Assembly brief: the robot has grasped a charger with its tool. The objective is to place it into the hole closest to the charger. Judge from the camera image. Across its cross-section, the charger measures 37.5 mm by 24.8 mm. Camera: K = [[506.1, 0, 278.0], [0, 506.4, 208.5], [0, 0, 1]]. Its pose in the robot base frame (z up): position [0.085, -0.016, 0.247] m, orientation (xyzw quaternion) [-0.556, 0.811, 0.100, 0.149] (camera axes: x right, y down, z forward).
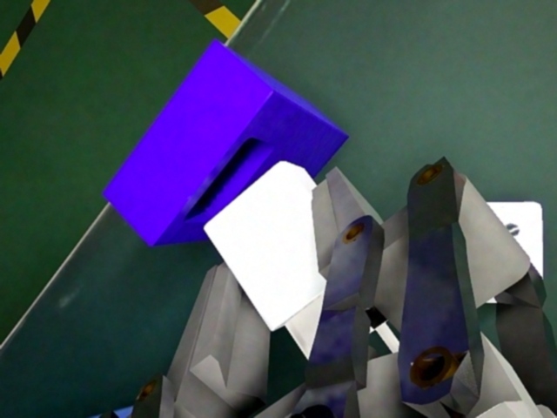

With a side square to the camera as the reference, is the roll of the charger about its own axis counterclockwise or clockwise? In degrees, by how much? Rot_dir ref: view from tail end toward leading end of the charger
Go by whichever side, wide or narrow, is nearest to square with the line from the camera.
17 degrees counterclockwise

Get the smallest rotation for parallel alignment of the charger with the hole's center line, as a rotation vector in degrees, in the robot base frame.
[1, -2, 10]

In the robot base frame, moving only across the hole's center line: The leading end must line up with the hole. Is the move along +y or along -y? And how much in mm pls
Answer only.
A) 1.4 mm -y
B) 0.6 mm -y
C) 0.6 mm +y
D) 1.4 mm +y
D

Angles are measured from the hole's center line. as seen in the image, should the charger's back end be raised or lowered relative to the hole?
it should be raised.

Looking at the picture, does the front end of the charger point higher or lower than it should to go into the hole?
higher

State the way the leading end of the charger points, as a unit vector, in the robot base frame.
[0.96, 0.29, -0.03]

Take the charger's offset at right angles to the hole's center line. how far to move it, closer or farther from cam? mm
closer, 2.6 mm

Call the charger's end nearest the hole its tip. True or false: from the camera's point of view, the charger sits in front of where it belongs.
False

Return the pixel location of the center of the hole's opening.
(230, 182)

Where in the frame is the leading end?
(254, 196)

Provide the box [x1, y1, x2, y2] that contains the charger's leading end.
[199, 158, 304, 228]

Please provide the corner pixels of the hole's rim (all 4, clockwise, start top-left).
(248, 136), (276, 145), (215, 221), (180, 222)

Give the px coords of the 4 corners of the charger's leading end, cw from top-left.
(199, 228), (281, 158), (304, 167), (231, 228)

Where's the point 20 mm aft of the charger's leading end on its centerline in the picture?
(286, 241)

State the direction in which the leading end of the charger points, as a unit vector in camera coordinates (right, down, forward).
[-0.56, -0.79, 0.25]

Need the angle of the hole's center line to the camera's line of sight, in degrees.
69

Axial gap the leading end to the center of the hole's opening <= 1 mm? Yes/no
no

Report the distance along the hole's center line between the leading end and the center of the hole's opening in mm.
9.2 mm

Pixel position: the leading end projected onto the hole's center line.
(248, 199)

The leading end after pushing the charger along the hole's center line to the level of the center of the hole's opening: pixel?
(236, 179)
